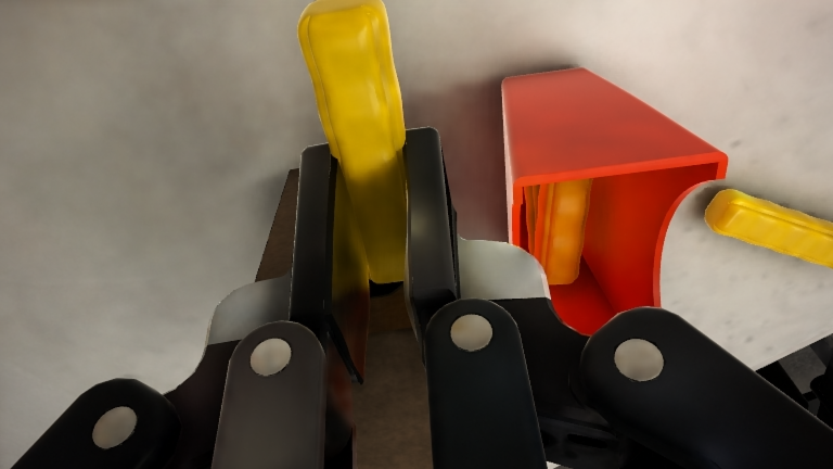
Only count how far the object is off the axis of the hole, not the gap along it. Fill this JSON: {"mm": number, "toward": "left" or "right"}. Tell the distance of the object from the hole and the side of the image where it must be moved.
{"mm": 5.5, "toward": "left"}

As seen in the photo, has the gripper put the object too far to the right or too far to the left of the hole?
It has put it too far to the right.

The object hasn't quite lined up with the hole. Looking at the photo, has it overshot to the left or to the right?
It has overshot to the right.

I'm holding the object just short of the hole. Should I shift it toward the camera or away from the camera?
I should shift it away from the camera.

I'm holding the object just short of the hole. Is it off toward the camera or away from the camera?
It's off toward the camera.

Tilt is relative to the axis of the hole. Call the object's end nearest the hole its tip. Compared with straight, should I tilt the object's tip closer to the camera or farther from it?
Closer to the camera.
